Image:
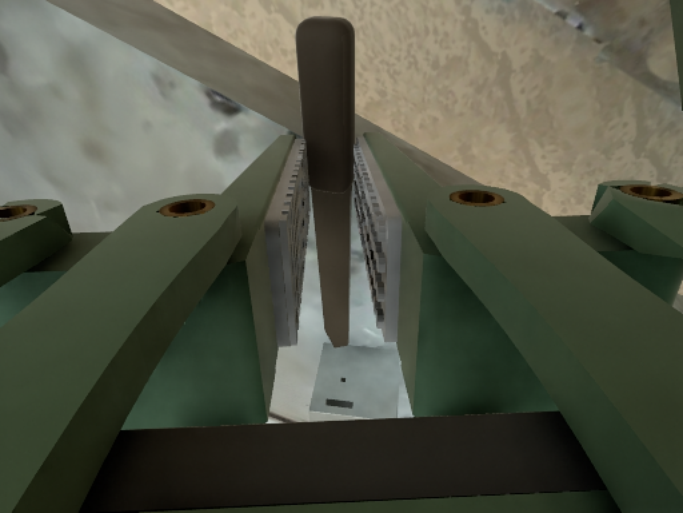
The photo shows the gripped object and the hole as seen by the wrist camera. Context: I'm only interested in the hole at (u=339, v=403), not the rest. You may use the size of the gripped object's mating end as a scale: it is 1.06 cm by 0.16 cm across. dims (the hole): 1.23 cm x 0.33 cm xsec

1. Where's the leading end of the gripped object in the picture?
[336, 347]
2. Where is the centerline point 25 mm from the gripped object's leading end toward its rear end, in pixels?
[335, 305]
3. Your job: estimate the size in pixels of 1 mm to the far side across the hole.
2.1
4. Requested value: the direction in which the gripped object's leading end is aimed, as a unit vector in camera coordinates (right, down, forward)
[0.02, 0.78, 0.63]
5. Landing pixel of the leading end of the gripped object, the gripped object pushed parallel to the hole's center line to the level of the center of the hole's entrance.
[338, 383]
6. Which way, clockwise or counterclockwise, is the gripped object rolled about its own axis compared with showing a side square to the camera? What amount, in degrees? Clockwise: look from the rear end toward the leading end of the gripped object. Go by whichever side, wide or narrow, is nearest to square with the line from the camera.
21.3° clockwise
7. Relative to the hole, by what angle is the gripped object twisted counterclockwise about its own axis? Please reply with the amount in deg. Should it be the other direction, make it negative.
-10.8
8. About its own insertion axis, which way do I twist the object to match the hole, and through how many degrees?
Counterclockwise, through 10.8 degrees.
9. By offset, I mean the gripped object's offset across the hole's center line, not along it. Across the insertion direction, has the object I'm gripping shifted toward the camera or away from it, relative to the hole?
It has shifted away from the camera.
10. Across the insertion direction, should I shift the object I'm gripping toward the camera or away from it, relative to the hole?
I should shift it toward the camera.
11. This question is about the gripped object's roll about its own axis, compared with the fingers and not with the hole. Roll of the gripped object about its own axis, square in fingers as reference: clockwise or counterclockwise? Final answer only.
Clockwise
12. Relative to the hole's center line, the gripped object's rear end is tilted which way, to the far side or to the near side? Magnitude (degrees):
1.0° to the far side
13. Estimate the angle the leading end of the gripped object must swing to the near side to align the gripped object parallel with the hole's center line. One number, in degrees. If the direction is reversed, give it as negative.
-1.0
